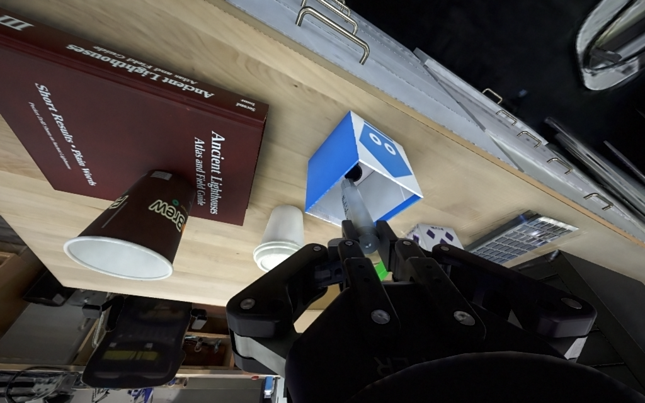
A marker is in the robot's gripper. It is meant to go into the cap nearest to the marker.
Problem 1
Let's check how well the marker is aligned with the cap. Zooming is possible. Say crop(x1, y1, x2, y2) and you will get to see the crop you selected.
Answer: crop(300, 140, 400, 240)
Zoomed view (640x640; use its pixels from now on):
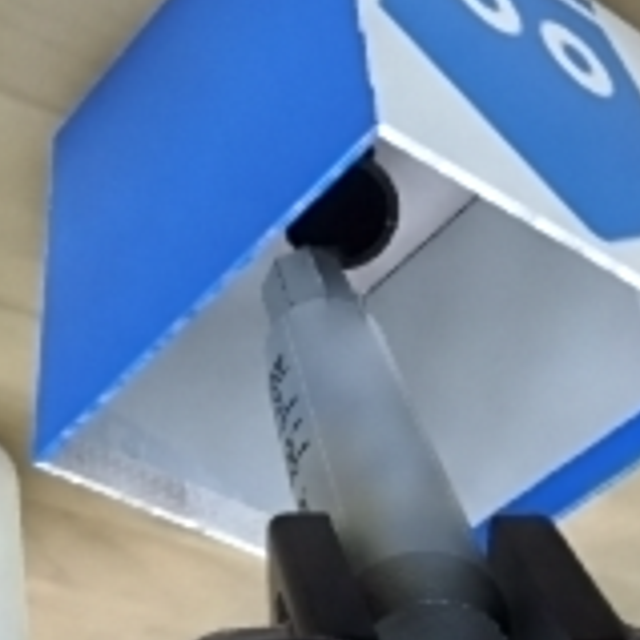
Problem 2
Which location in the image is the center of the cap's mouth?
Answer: (340, 211)
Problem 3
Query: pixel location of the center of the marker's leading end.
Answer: (304, 288)
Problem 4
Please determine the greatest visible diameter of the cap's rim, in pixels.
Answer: 97 px
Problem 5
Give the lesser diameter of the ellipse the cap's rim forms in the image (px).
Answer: 94 px
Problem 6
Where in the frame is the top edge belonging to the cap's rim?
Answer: (342, 162)
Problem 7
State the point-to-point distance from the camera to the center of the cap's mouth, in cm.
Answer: 27.0 cm
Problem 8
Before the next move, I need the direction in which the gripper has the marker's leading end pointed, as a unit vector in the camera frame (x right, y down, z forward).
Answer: [-0.02, -0.40, 0.91]
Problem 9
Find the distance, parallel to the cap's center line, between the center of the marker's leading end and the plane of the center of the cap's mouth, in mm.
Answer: Hard to tell from nearly end-on: about 0 to 19 mm. A side view would help.
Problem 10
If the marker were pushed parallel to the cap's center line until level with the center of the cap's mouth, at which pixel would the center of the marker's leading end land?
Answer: (302, 285)
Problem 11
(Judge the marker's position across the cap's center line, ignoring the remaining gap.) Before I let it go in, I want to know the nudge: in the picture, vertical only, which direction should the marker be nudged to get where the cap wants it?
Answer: Up
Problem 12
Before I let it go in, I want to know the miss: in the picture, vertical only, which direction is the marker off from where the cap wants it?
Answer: Down
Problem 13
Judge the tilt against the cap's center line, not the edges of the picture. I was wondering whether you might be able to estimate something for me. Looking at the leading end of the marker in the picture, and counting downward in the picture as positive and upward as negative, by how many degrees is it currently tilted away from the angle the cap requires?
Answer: -14°
